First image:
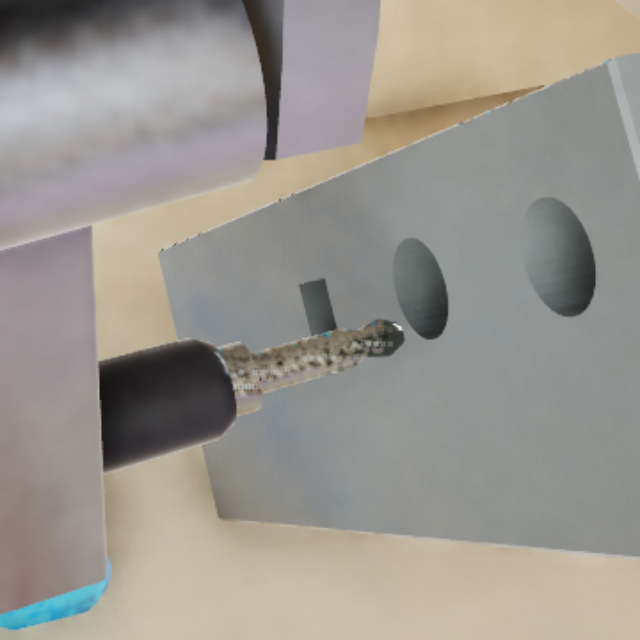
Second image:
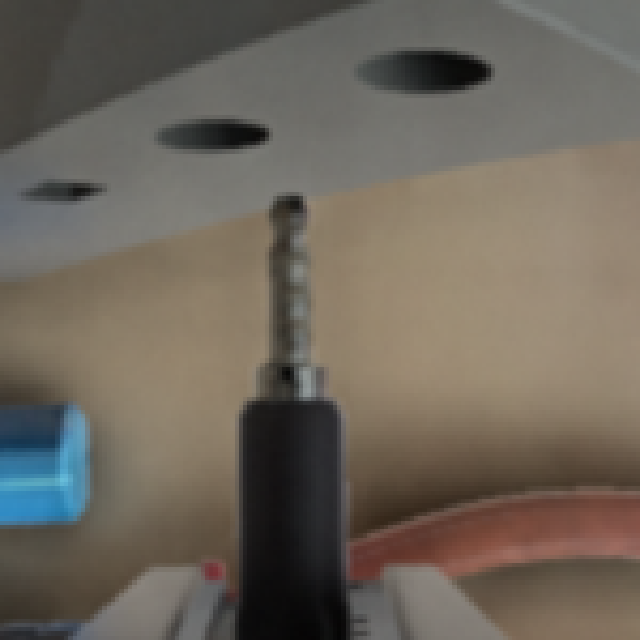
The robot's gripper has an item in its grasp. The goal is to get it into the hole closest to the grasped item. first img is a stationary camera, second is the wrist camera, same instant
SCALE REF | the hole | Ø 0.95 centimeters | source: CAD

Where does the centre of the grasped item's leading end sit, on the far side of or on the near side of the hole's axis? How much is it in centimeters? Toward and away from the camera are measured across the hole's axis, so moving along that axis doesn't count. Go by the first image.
Near side, 0.5 cm

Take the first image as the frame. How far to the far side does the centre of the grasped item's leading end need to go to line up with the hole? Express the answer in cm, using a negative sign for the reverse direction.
0.5

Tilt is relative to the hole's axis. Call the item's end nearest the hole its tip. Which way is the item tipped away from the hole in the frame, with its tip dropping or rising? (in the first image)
rising

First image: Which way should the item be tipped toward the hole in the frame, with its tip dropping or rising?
dropping

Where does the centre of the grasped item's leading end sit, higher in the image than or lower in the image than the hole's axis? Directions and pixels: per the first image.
Lower

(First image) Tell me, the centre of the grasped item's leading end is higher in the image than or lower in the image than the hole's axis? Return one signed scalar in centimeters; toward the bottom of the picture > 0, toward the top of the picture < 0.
0.3

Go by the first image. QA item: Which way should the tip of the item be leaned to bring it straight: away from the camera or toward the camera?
The tip should be leaned 3° away from the camera.
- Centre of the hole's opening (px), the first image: [419, 288]
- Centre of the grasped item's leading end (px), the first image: [400, 332]
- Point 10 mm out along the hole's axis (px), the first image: [322, 310]
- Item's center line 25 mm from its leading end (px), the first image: [131, 408]
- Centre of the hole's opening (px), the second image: [212, 136]
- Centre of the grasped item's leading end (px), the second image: [289, 194]
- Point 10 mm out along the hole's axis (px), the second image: [213, 249]
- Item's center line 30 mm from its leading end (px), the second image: [292, 552]
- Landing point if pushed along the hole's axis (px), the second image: [288, 129]
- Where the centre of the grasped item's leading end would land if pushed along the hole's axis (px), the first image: [458, 319]

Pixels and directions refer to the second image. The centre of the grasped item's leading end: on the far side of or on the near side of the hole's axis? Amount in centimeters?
Near side, 0.2 cm

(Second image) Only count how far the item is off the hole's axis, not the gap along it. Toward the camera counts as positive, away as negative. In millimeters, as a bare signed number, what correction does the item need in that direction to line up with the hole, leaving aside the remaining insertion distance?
-2
